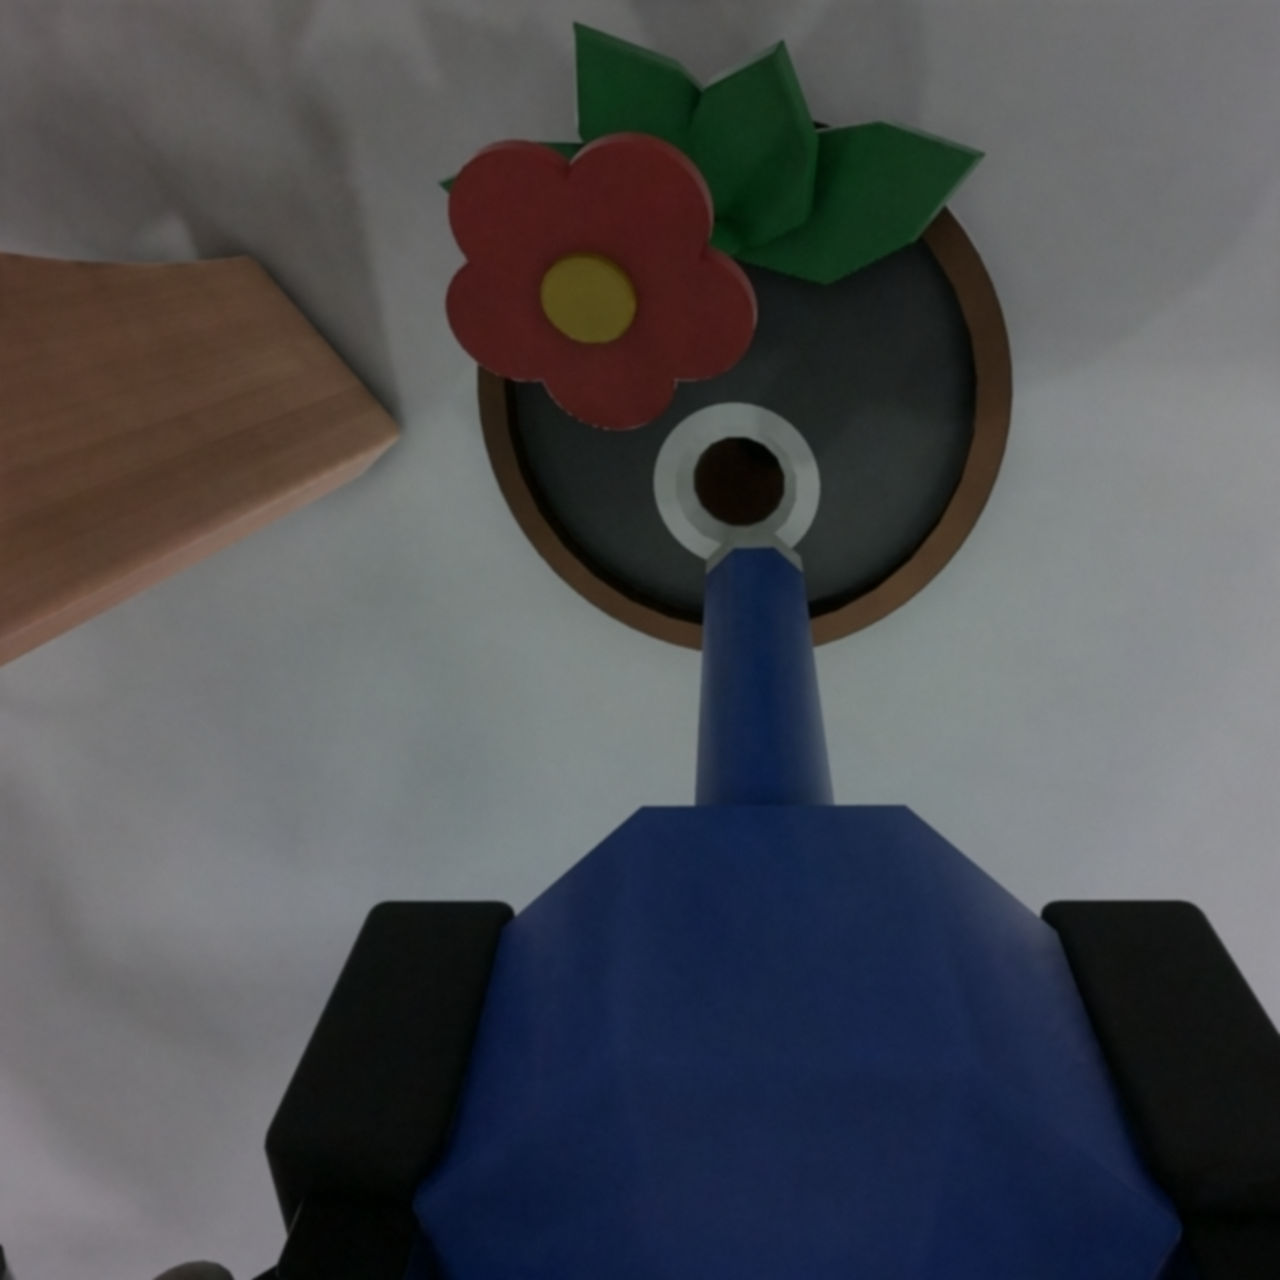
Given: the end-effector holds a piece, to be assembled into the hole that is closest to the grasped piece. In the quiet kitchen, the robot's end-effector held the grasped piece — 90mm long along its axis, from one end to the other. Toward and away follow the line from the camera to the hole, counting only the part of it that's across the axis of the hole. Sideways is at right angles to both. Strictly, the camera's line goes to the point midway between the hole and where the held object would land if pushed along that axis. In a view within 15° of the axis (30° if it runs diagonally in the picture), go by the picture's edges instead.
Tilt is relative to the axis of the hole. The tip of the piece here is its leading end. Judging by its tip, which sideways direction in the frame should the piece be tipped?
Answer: Right
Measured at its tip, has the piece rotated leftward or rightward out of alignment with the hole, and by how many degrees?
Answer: Leftward, 11°
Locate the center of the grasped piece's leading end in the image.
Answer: (753, 564)
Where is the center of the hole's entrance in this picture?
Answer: (735, 487)
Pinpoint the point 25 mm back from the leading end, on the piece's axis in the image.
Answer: (758, 677)
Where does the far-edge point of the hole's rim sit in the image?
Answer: (708, 534)
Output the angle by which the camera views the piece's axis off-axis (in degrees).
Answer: 24°
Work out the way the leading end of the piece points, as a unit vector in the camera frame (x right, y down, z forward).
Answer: [0.07, -0.47, 0.88]
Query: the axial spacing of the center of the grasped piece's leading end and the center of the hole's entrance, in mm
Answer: 25.3 mm
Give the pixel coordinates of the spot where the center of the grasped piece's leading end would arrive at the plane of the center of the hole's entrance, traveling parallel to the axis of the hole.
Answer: (784, 501)
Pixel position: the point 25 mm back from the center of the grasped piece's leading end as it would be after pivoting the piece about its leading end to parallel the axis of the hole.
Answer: (708, 654)
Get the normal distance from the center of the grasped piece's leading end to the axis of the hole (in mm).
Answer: 6.7 mm
